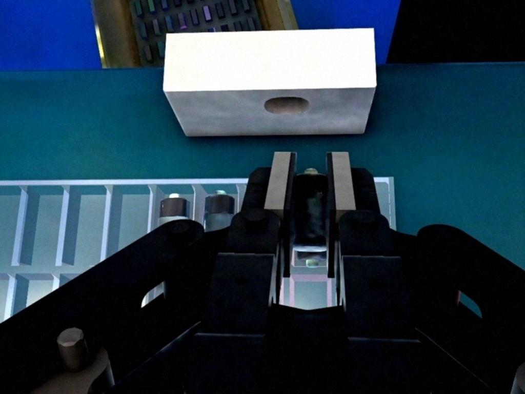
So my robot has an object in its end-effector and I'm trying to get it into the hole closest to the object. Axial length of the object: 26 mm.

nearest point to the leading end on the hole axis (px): [287, 174]
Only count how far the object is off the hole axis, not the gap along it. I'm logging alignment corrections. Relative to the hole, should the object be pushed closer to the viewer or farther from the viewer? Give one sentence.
It should be pushed farther from the viewer.
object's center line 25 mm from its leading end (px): [310, 244]
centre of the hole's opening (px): [286, 105]
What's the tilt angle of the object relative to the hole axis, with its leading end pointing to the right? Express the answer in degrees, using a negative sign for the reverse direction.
1
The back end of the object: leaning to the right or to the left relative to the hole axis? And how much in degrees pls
left, 1°
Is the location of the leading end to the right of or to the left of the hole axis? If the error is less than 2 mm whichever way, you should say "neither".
right
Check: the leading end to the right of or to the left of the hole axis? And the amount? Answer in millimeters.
right, 8 mm
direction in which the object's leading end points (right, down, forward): [0.03, -0.96, 0.28]
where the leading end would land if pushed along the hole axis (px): [309, 100]
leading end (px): [310, 170]
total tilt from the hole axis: 1°
